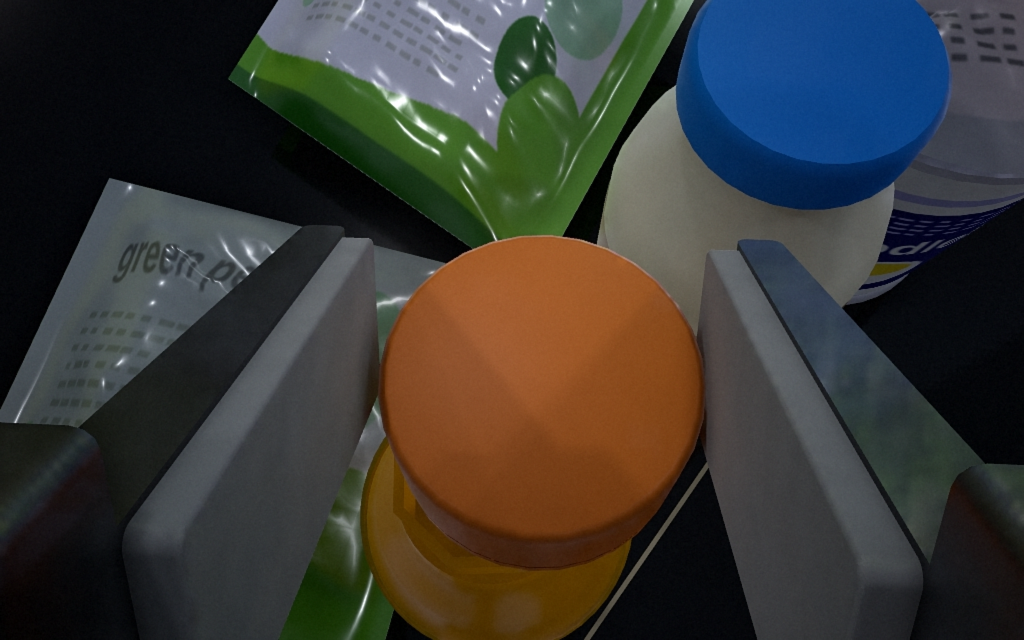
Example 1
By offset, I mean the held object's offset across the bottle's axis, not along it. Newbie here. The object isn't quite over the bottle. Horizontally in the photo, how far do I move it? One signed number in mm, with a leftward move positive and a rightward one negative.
+6.6 mm
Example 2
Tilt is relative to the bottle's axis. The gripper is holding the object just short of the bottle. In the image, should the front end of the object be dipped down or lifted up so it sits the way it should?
up
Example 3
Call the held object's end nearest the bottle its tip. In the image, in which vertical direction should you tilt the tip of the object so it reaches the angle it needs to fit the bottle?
Up
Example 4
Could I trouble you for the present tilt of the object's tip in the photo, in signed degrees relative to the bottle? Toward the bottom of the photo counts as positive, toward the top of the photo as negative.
+4°
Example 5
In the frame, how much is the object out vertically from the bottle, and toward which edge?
2.0 mm, toward the top edge
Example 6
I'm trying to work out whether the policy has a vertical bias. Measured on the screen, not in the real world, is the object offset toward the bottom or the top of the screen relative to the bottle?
Top
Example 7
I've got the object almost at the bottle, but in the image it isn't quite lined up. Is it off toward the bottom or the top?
top
